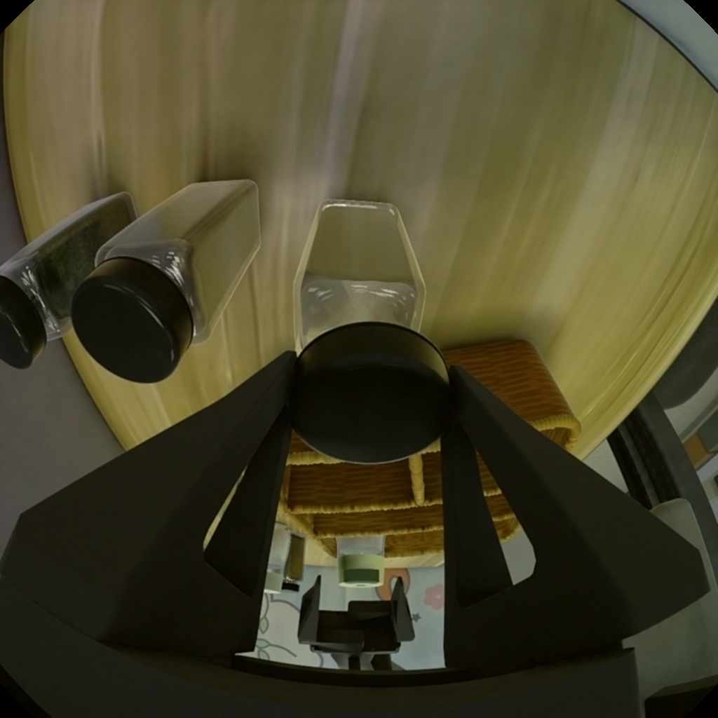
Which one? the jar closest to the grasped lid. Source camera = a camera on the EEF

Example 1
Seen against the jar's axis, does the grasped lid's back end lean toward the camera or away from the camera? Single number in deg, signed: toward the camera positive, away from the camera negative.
1.9
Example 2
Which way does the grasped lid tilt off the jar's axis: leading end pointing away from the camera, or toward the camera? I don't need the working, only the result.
Away
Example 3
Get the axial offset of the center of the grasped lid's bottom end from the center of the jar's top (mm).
4.4 mm
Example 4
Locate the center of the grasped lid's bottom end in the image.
[370, 385]
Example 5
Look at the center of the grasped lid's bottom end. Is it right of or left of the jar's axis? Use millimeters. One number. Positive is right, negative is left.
3.9
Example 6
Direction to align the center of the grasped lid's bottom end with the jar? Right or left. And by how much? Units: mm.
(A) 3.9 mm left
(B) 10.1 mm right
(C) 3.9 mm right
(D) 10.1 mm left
A
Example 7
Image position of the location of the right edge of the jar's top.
[420, 373]
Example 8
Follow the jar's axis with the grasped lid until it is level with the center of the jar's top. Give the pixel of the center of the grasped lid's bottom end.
[369, 373]
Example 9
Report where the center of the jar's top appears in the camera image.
[356, 374]
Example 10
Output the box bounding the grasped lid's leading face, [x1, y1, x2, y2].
[292, 320, 447, 431]
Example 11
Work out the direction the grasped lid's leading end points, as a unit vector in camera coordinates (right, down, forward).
[0.00, -0.66, 0.75]
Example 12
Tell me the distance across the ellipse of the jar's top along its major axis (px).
129 px
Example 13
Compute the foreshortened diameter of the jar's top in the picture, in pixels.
91 px
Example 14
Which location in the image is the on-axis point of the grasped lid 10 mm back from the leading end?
[370, 412]
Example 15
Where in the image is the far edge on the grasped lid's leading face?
[369, 431]
